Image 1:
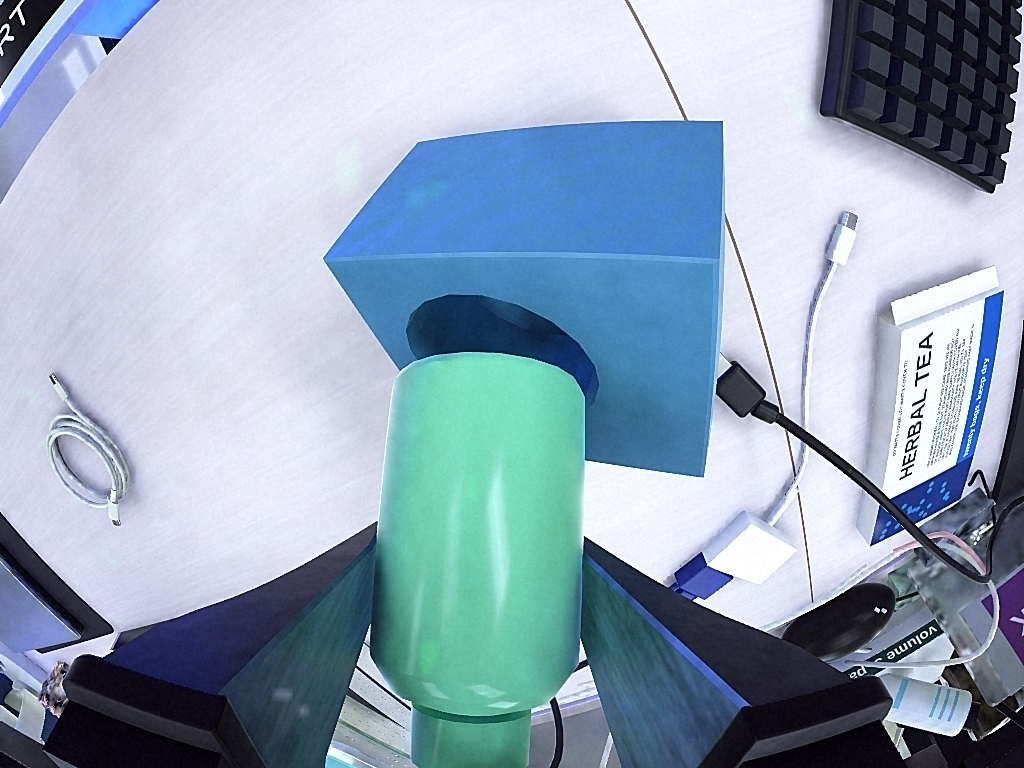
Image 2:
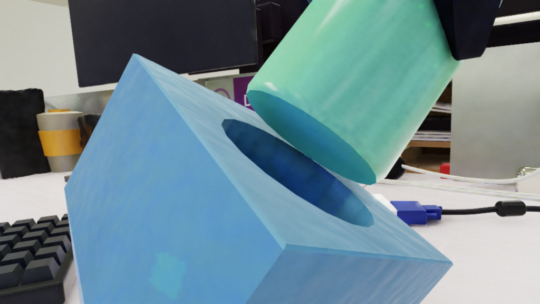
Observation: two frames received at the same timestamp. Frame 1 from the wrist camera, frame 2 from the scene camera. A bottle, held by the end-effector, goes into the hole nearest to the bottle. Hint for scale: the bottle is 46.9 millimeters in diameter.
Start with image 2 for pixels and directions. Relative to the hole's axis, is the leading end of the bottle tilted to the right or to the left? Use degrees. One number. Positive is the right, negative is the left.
-1
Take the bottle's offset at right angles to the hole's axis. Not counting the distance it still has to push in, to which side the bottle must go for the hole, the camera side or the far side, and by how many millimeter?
To the far side, 1 mm.
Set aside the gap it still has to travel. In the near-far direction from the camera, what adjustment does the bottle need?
Move it farther from the camera.
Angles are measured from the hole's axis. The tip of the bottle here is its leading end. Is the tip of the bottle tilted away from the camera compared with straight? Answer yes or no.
no
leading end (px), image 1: (488, 388)
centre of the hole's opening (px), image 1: (499, 366)
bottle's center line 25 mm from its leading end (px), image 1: (482, 488)
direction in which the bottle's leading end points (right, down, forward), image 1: [0.04, -0.94, 0.34]
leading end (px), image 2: (308, 139)
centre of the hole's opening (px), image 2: (298, 167)
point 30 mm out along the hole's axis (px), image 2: (357, 81)
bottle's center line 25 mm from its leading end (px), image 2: (355, 73)
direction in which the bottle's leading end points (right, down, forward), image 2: [-0.59, 0.80, -0.13]
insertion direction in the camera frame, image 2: [-0.54, 0.82, 0.21]
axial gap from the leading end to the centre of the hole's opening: 9 mm
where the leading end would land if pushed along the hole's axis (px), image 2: (291, 163)
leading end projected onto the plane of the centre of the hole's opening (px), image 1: (500, 361)
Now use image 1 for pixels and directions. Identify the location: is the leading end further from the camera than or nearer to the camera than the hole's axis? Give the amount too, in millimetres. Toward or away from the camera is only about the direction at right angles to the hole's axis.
3 mm nearer
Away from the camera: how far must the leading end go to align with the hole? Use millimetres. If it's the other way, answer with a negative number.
3
